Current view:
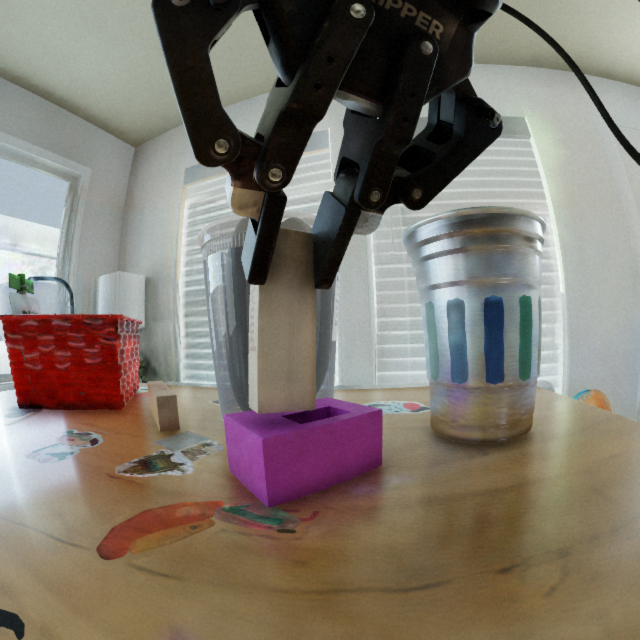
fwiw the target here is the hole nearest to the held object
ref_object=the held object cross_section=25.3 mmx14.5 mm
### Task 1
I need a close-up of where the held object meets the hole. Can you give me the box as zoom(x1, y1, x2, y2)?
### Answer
zoom(160, 220, 460, 520)
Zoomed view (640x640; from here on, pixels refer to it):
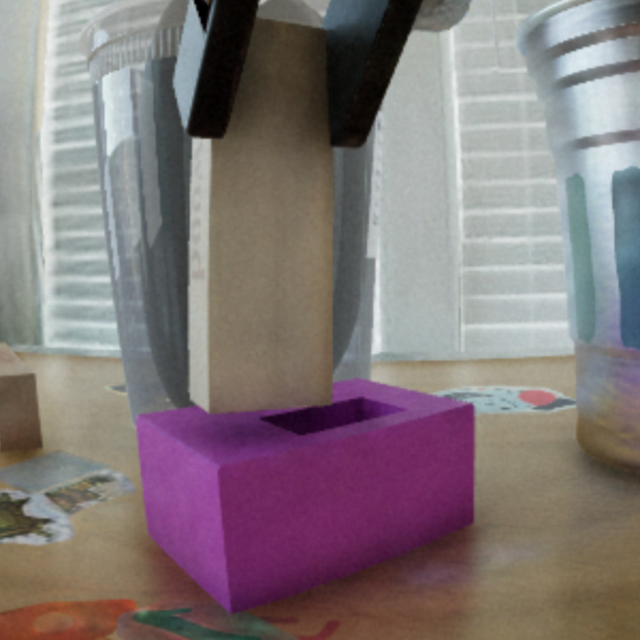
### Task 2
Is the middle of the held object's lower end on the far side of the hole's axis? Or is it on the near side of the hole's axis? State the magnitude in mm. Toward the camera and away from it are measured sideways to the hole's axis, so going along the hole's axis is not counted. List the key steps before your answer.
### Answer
Leading end at [260, 403], hole at [334, 414]
Gap along the axis ≈ 4.6 mm
Pushed straight in, it lands at [261, 425]
Its miss has a component of 8.2 px to the near side
Scale that way ≈ 1.3 px/mm
Offset = 8.2 / 1.3 = 6.3 mm
Answer: 6.3 mm to the near side
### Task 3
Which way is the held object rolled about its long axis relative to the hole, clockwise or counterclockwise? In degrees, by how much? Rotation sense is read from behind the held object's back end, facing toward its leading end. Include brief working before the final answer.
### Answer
Across its leading end, its midline runs from [198, 407] to [317, 399]
Matched to the hole, that would run from [201, 409] to [313, 397]
So it's rolled about 9° clockwise
Answer: 9 degrees clockwise
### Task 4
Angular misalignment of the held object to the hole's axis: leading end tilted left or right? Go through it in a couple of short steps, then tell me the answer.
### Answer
Leading end at [260, 403]
50 mm back along its center line: [261, 152]
If it were straight, that would be at [250, 150]
The difference has a component of 10.7 px right
At about 5.04 px/mm, that's 10.7 / 5.04 = 2.1 mm
Its back end leans asin(2.1 / 50) = 2° that way, so its leading end points left
Answer: Left
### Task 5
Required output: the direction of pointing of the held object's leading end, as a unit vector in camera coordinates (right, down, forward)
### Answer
[0.00, 1.00, -0.09]
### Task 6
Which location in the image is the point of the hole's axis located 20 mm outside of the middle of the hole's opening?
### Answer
[330, 320]
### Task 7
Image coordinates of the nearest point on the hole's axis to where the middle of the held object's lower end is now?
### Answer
[333, 393]
